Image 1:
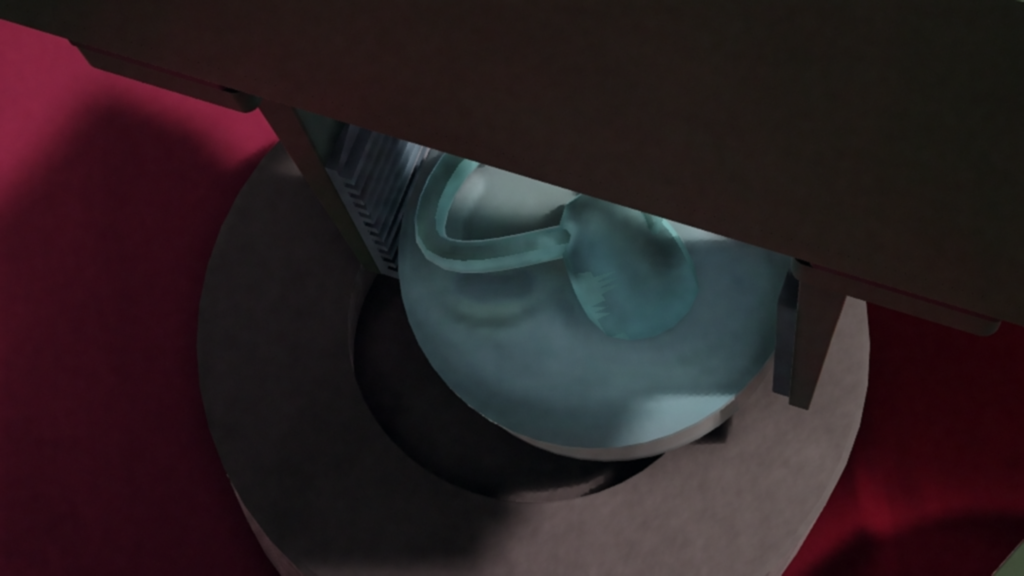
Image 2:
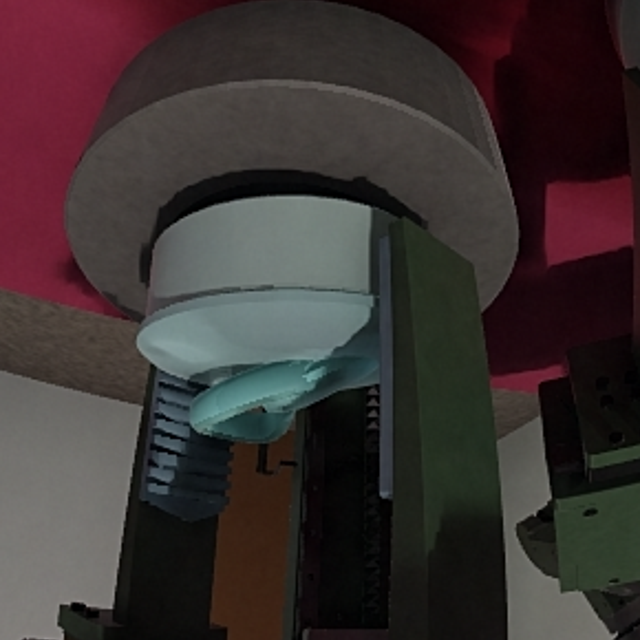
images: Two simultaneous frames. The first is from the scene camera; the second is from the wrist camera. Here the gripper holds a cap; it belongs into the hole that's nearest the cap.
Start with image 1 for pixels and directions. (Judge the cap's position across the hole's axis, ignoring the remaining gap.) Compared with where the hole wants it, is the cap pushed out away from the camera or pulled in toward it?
Pushed out

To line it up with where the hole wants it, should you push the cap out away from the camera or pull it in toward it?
Pull in

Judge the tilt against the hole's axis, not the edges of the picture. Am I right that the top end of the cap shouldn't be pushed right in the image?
No

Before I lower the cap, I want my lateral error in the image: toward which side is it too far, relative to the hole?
The right.

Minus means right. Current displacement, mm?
-12.8 mm

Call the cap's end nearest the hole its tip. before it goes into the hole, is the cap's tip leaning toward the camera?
no

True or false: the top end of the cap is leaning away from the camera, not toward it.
False

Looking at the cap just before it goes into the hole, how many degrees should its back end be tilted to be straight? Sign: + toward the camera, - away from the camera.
-9°
